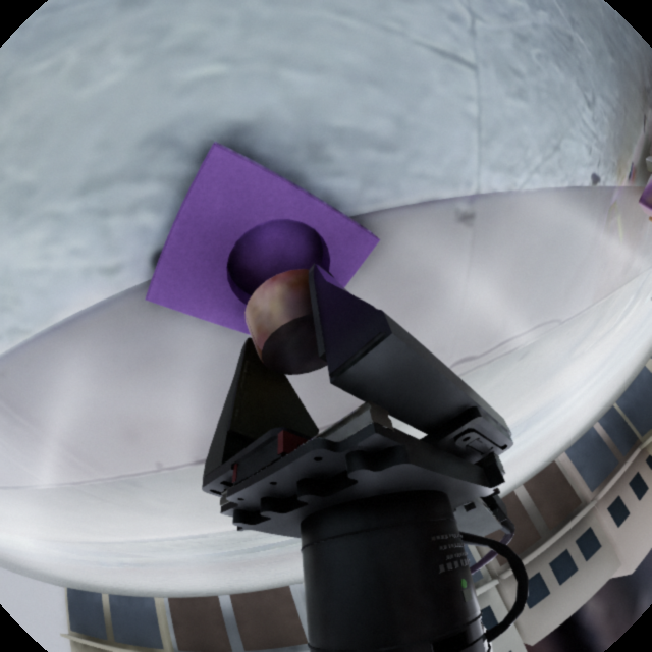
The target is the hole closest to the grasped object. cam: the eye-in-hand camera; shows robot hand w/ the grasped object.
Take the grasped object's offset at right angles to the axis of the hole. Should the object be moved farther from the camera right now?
No
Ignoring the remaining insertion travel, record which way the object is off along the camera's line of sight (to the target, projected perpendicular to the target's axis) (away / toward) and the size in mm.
Away, 20.0 mm
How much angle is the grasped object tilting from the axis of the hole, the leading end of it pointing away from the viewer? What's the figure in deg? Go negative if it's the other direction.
-10
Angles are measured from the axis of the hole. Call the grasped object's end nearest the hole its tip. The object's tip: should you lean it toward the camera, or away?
away
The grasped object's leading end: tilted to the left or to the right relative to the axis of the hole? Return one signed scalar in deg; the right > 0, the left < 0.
0
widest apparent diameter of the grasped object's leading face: 96 px
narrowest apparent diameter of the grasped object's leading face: 66 px
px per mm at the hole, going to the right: 1.8
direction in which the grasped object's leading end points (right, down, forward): [-0.32, -0.72, 0.61]
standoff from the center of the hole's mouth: 9.6 mm
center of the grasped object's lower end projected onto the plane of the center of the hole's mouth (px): (290, 297)
